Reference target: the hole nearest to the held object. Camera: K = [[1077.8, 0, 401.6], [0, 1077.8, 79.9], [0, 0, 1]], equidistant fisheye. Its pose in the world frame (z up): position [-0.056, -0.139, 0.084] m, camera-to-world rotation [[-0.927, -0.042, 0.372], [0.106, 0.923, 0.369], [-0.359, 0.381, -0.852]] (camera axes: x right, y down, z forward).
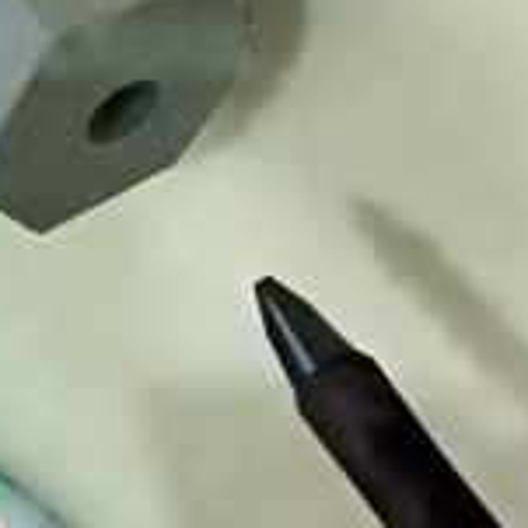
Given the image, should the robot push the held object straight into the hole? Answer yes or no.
No. Swing the held object's tail end 5° to the right and 4° away from the viewer, pivoting on its leading end. Then guide it straight in.

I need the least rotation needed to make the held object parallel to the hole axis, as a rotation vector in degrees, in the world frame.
[-4, -6, 0]

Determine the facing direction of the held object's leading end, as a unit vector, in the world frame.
[0.72, -0.56, -0.41]
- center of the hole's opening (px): x=123, y=112
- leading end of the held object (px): x=262, y=281
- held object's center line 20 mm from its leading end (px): x=353, y=411
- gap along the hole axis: 30.2 mm
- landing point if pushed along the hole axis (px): x=123, y=113
